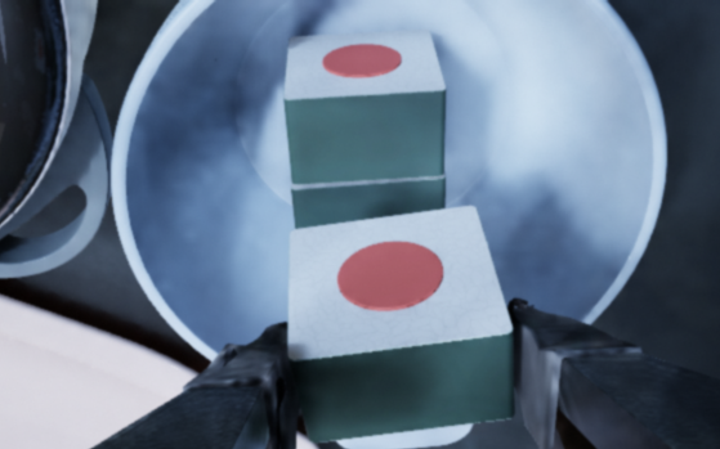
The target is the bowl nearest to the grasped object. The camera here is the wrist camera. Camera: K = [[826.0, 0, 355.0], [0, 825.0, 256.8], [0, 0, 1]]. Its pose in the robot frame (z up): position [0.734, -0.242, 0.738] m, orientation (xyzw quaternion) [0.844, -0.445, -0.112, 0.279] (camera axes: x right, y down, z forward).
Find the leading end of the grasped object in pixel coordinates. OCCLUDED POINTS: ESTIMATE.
(387, 258)
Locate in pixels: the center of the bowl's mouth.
(393, 210)
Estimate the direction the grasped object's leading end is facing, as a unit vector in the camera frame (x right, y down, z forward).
[-0.05, -0.61, 0.79]
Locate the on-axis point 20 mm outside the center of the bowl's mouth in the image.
(403, 264)
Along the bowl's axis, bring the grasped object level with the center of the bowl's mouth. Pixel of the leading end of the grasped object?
(380, 210)
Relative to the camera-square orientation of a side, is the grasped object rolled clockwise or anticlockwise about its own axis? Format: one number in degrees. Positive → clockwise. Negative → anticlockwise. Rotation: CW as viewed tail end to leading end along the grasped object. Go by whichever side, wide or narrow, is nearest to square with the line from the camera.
0
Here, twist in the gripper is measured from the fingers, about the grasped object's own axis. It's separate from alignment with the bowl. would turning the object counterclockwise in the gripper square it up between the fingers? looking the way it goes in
no
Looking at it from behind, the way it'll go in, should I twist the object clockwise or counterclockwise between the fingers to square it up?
clockwise
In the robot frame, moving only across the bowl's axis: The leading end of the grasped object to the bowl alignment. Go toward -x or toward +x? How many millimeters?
+x, 1.6 mm
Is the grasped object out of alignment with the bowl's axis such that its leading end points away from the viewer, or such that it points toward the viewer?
toward
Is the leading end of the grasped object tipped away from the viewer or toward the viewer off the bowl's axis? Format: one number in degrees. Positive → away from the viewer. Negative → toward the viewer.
-2
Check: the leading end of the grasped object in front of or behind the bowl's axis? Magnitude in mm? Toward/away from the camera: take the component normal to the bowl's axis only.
in front, 0.6 mm
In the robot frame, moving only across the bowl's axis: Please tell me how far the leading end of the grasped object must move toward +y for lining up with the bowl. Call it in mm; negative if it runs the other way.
-2.5
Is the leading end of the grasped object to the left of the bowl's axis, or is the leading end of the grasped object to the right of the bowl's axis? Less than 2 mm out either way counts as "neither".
left
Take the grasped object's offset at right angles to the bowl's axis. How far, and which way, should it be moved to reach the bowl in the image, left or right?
2.9 mm right
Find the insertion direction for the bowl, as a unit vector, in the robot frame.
[0.00, 0.00, -1.00]
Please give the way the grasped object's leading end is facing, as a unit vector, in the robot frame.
[0.05, 0.02, -1.00]
